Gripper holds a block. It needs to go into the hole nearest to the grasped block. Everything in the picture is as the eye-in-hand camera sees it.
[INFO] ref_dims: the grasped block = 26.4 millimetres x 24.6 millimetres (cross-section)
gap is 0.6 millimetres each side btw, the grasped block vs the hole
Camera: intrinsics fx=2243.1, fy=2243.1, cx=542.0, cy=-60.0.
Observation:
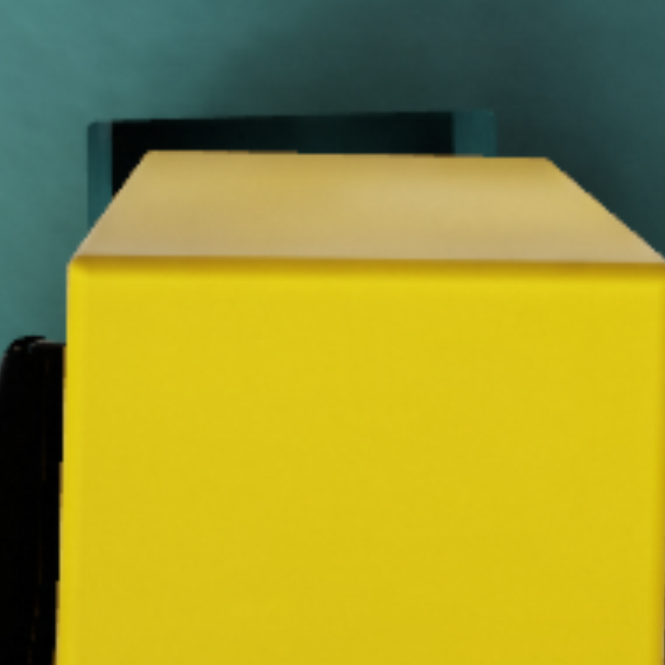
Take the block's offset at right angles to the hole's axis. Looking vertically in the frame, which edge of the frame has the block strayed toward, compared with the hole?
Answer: The bottom edge

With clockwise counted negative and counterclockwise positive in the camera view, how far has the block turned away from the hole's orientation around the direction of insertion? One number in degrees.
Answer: -3°

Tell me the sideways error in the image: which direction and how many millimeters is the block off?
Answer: Right, 2.9 mm

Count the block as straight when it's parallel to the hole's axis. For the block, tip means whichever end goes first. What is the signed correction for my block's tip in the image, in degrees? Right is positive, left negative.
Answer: -2°
